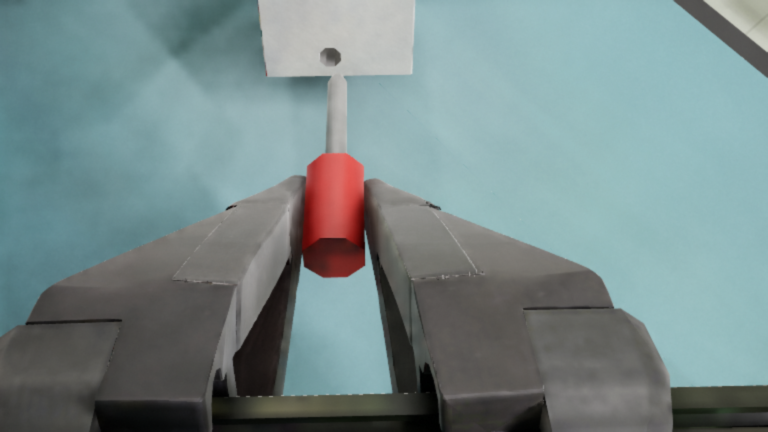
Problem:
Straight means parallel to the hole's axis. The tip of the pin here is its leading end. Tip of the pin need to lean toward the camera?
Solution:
No

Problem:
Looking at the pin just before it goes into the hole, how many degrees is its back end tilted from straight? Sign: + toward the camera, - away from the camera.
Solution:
-3°

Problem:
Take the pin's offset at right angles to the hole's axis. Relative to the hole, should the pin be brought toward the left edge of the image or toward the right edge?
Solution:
It should be brought toward the left edge.

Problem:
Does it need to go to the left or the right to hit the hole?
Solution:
left

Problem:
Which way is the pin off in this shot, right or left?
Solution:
It's off to the right.

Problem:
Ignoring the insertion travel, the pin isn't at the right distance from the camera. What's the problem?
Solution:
It's too close to the camera.

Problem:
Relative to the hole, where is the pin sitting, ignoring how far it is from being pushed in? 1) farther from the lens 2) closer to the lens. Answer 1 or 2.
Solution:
2

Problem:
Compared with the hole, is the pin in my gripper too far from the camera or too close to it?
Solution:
It's too close to the camera.
